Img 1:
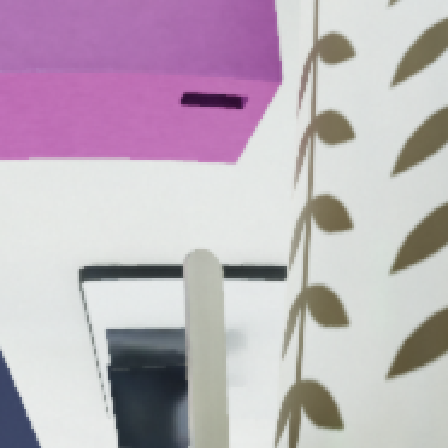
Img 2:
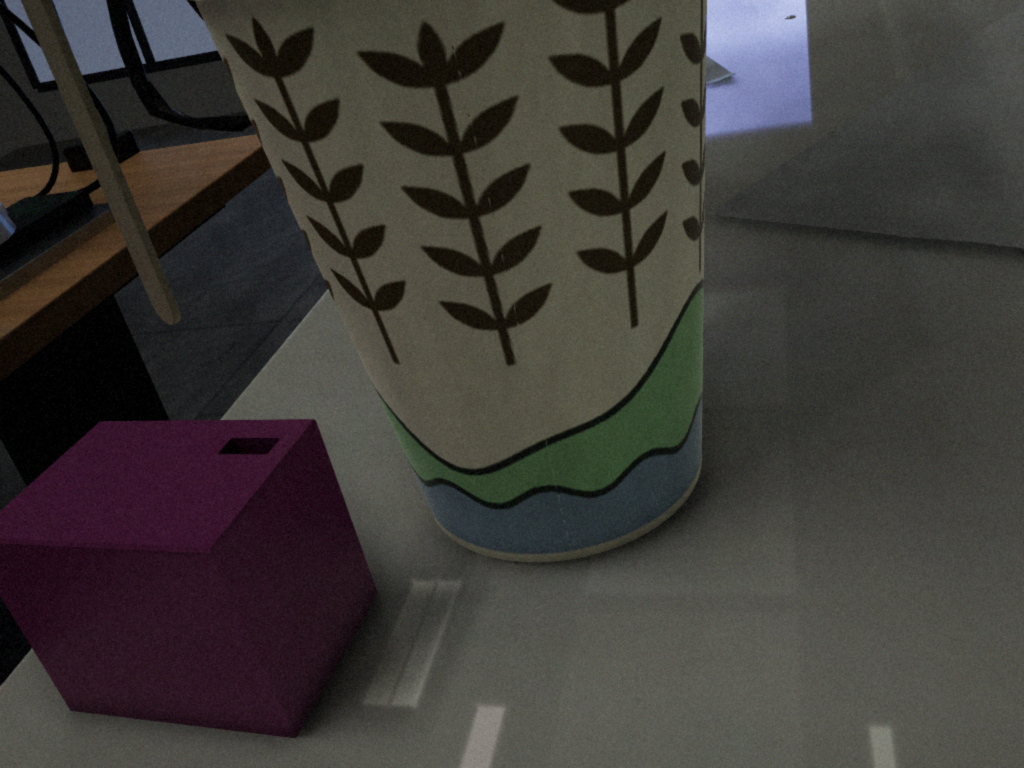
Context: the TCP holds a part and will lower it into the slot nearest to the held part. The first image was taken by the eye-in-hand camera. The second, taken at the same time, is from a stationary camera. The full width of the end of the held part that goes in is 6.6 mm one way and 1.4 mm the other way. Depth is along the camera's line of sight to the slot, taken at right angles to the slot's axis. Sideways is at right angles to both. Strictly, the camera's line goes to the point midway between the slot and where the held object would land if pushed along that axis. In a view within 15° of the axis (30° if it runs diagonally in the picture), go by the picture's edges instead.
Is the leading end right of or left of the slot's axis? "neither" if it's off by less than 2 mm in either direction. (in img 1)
Left
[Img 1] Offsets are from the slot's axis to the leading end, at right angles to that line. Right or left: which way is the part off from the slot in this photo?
It's off to the left.
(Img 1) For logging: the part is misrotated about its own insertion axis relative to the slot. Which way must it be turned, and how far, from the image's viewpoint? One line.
counterclockwise 26 degrees
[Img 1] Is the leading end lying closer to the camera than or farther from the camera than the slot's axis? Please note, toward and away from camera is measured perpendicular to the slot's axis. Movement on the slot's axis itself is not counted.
Farther
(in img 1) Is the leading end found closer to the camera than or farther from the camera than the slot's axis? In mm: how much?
Farther, 2.0 mm
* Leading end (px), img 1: [202, 249]
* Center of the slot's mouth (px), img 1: [214, 100]
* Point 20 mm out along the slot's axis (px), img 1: [221, 212]
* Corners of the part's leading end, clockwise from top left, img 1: [184, 247], [189, 245], [219, 251], [214, 253]
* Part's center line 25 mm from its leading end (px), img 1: [208, 404]
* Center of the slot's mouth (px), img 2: [248, 446]
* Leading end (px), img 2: [172, 322]
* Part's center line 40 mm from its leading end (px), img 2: [63, 67]
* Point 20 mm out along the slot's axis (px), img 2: [207, 344]
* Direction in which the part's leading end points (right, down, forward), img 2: [0.20, 0.85, 0.49]
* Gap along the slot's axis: 25.5 mm
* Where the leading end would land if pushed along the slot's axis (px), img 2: [227, 454]
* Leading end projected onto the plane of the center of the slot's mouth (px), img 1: [193, 106]
